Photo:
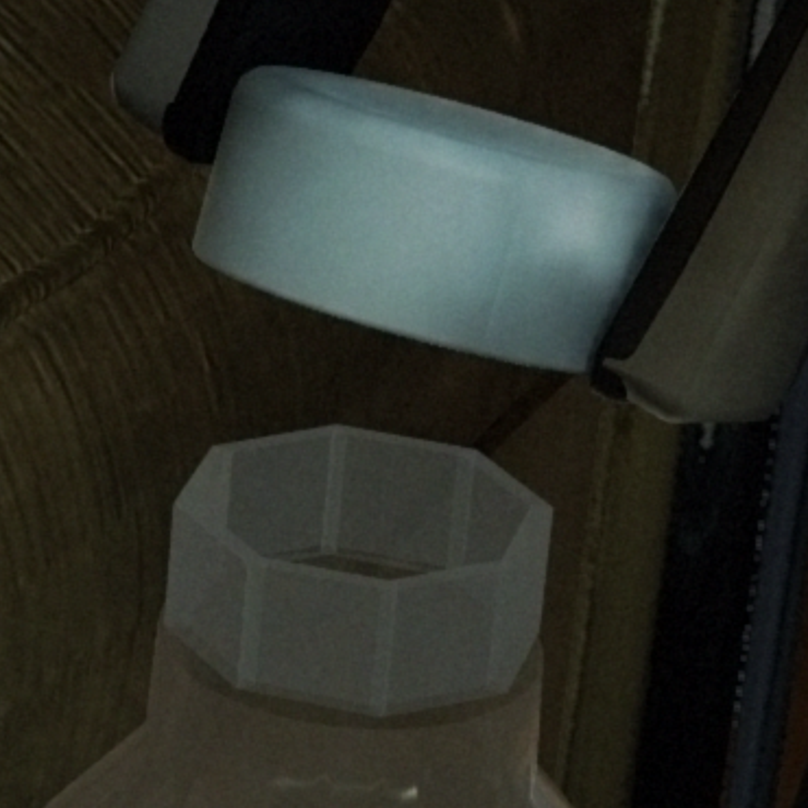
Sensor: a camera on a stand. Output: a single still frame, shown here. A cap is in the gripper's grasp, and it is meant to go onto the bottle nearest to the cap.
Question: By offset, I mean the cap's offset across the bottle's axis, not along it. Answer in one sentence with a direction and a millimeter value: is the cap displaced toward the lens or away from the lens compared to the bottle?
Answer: It is displaced 11.7 mm away from the lens.
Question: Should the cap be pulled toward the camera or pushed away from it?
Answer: pulled
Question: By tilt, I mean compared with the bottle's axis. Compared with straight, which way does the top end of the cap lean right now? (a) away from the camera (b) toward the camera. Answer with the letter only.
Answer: a
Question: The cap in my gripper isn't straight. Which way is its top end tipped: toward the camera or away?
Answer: Away from the camera.
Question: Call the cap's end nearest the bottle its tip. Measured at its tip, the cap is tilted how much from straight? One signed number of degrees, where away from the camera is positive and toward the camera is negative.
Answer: -17°
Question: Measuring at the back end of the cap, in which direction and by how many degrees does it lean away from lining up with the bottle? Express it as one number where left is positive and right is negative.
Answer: -9°
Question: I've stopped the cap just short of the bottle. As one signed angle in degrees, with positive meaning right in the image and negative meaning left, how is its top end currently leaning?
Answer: 9°
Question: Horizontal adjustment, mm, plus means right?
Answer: -1.6 mm
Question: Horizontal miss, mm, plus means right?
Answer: 1.6 mm
